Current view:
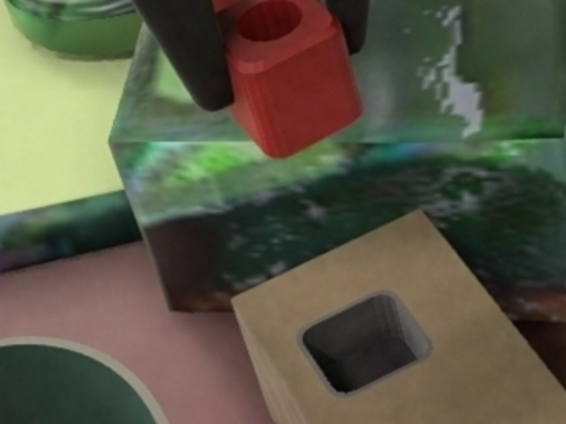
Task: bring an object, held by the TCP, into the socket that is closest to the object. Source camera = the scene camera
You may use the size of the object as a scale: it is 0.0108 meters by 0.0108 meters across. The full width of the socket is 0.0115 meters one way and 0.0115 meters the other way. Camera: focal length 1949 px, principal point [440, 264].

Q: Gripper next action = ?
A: Turn the object 3 deg clockwise, as seen from its rear end. Then slide it straight in.
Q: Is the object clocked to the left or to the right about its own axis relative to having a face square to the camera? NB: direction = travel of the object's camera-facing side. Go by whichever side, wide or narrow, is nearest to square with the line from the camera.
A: Right
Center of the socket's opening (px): [363, 342]
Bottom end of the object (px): [298, 116]
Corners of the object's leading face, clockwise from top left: [226, 113], [320, 65], [371, 118], [275, 169]
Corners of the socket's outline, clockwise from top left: [296, 333], [387, 289], [433, 351], [339, 398]
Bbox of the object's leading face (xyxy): [226, 65, 371, 169]
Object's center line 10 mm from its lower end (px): [274, 37]
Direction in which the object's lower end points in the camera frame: [0.17, 0.69, 0.70]
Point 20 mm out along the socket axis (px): [328, 213]
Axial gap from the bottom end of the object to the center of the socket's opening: 33.7 mm
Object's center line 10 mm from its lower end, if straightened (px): [276, 37]
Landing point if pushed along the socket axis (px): [362, 344]
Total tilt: 1 deg
